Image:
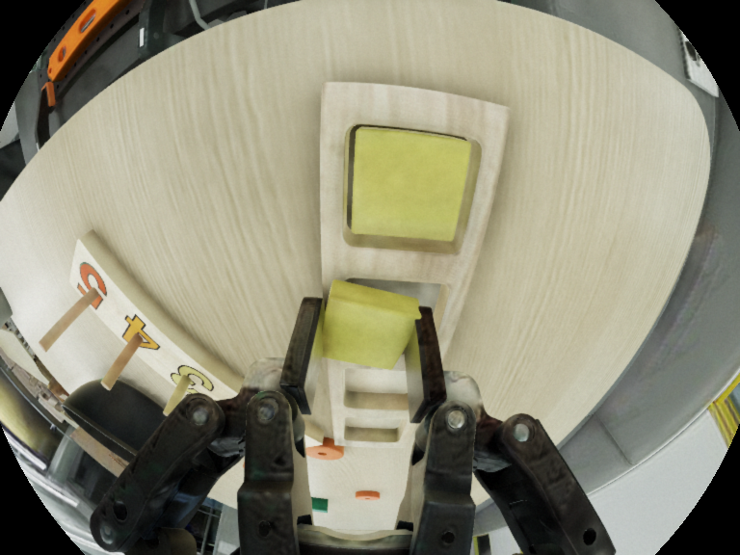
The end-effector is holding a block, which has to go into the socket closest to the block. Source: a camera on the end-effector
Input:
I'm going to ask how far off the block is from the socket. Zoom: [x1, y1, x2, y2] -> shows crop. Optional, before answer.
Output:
[210, 180, 460, 430]
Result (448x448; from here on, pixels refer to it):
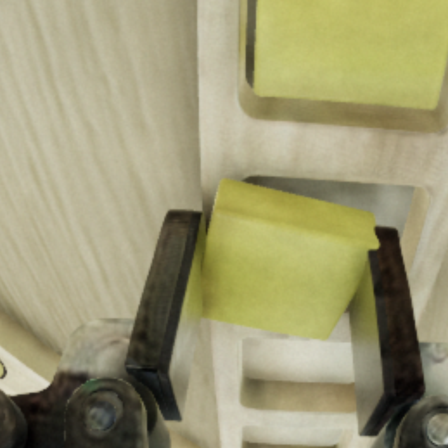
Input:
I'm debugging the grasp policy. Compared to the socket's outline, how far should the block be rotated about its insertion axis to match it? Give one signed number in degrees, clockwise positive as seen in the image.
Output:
-12°
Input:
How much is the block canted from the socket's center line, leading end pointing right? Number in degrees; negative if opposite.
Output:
0
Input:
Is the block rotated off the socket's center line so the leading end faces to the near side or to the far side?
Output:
Near side
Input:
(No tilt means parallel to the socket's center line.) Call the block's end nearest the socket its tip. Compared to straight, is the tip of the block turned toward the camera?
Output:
Yes
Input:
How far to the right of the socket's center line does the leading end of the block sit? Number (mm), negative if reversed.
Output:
-10
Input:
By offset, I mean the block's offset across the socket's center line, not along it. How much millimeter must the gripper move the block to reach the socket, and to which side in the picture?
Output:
10 mm to the right
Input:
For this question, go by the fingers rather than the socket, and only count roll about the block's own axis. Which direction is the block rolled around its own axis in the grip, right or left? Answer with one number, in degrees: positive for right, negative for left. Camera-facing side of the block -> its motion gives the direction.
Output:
12
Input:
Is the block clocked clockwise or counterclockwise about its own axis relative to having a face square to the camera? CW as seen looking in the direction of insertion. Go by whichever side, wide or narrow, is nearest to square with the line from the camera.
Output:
Clockwise
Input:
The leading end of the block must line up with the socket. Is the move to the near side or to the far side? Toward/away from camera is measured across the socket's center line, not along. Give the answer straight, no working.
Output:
Far side
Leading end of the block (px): (279, 248)
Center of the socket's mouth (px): (327, 254)
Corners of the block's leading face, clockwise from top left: (221, 174), (376, 210), (325, 306), (196, 280)
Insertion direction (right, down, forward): [0.02, -0.55, 0.84]
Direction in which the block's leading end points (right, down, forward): [0.02, -0.59, 0.81]
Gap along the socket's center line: 1 mm
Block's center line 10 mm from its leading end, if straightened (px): (278, 282)
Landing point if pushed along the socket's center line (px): (279, 245)
